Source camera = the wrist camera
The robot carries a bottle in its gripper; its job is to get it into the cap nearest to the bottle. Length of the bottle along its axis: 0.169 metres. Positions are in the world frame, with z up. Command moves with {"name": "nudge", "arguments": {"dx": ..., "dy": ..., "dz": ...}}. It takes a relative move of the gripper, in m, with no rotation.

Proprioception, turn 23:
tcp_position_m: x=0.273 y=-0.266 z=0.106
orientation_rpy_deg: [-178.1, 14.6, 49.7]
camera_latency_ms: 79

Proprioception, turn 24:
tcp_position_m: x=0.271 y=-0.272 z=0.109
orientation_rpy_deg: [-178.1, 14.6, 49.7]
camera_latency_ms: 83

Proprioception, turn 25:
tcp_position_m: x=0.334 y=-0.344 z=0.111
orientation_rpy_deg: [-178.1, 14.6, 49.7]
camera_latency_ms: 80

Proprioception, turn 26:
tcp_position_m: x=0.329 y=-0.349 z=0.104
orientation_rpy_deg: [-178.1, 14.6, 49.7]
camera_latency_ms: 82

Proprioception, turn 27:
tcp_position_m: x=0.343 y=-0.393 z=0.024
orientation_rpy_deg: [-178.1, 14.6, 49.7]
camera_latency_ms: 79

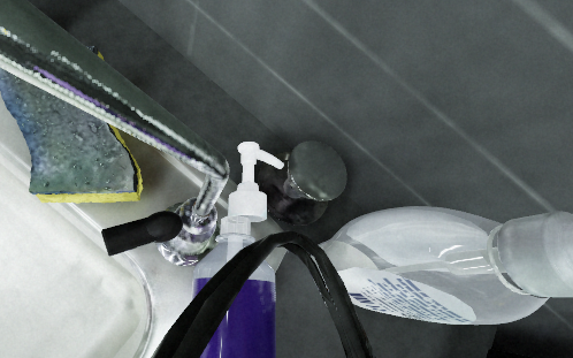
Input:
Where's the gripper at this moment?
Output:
x=0.343 y=-0.393 z=0.024
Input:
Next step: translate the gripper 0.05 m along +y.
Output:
{"name": "nudge", "arguments": {"dx": 0.000, "dy": 0.050, "dz": 0.000}}
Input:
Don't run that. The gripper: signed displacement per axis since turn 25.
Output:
x=0.009 y=-0.049 z=-0.087
